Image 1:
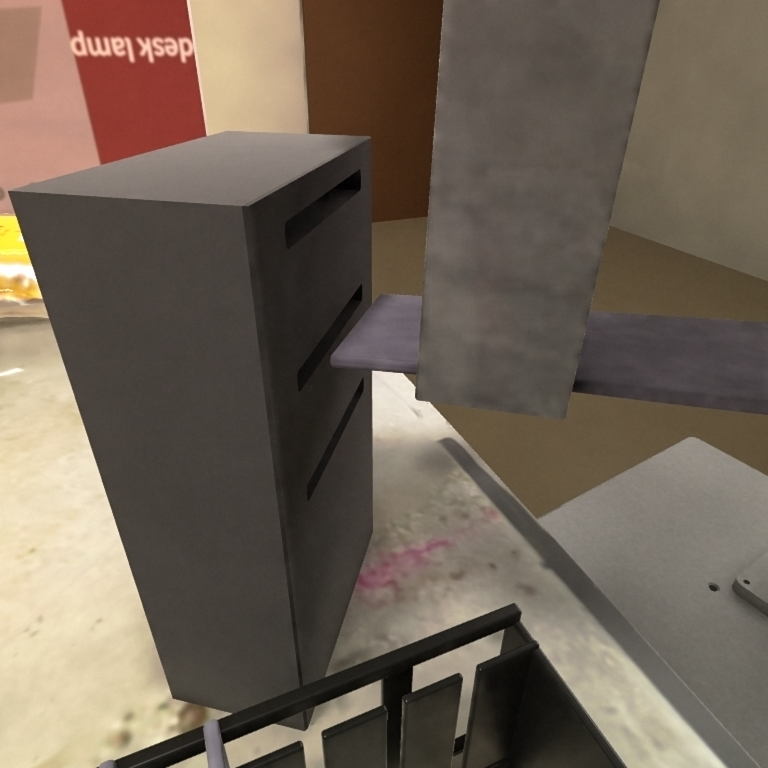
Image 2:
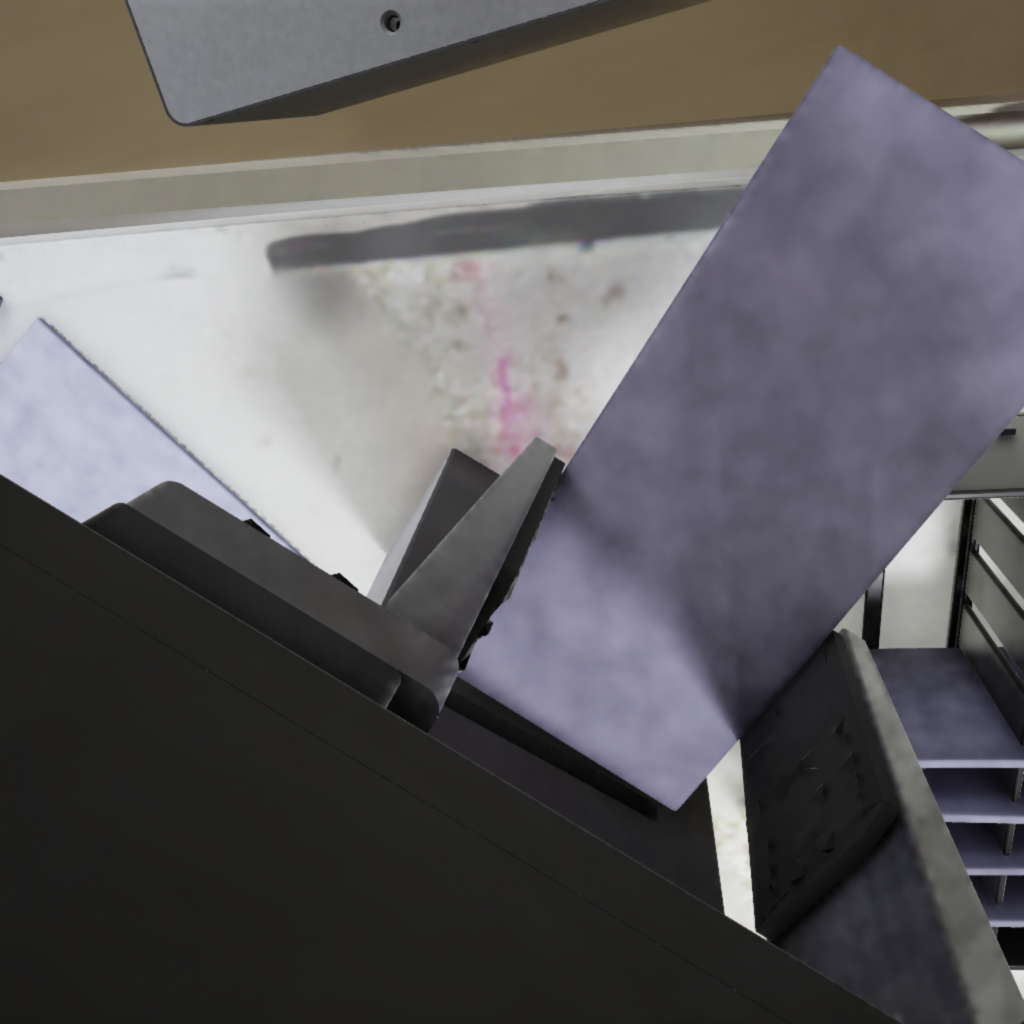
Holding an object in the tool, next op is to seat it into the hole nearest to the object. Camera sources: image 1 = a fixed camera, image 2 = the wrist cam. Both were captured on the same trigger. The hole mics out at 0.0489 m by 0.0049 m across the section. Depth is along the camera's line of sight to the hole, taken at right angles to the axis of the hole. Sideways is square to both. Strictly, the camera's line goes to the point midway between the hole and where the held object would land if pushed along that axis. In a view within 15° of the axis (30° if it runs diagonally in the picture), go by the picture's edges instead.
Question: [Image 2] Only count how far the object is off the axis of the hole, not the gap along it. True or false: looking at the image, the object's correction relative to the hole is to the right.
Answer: False
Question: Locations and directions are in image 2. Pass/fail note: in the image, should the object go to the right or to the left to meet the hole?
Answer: To the left
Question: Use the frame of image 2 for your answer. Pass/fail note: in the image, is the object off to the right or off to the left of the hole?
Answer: Off to the right
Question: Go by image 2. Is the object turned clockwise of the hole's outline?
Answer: Yes.
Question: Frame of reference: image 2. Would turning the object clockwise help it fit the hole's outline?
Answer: No.
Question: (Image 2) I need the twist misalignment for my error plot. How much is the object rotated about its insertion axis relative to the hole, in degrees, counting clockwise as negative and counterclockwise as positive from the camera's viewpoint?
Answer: -7°
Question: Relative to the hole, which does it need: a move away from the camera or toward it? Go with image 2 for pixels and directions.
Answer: away
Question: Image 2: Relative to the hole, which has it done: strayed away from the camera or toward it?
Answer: toward
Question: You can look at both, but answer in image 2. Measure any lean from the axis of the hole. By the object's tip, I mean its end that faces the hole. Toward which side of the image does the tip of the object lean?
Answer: Right
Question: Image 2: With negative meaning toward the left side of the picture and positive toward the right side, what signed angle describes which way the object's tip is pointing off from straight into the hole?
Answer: +2°
